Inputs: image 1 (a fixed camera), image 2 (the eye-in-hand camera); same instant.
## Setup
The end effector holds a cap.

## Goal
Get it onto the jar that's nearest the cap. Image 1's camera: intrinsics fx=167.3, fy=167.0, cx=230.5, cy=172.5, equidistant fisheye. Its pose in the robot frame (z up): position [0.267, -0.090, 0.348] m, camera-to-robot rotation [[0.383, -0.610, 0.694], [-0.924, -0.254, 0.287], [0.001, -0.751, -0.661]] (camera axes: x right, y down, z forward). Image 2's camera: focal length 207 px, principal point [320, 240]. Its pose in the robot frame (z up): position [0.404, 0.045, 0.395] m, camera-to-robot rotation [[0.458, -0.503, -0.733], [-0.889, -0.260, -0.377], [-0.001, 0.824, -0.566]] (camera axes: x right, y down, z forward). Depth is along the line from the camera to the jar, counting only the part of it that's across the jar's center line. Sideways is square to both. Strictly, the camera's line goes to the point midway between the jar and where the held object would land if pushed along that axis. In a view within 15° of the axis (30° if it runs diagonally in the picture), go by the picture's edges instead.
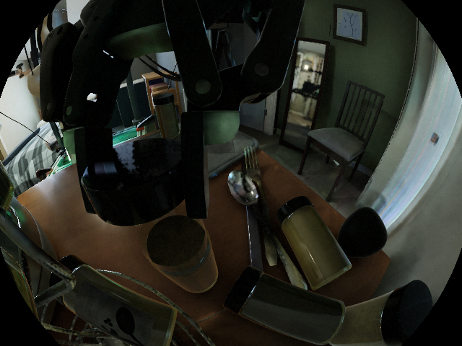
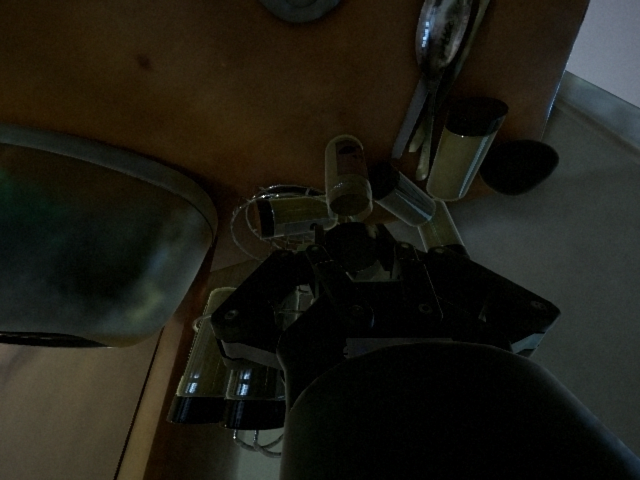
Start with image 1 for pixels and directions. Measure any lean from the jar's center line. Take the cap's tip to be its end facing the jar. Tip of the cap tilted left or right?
Left
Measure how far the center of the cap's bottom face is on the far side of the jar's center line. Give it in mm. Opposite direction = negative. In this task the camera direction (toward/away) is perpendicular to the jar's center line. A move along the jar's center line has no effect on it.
3
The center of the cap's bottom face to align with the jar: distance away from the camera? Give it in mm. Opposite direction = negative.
-3
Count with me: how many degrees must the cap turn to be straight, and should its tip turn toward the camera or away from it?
8 degrees, away from the camera.
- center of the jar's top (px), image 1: [174, 239]
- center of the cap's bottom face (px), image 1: [140, 187]
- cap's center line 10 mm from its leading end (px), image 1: [134, 165]
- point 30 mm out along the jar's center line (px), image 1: [158, 211]
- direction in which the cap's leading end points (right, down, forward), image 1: [-0.01, 0.86, 0.52]
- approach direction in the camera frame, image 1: [0.00, 0.75, 0.66]
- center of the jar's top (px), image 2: [349, 203]
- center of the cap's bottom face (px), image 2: [349, 242]
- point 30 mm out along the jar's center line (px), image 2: [352, 228]
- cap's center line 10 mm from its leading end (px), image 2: [351, 252]
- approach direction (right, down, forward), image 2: [0.00, -0.82, 0.57]
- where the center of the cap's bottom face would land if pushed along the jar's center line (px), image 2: [345, 202]
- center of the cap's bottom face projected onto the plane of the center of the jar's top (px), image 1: [169, 237]
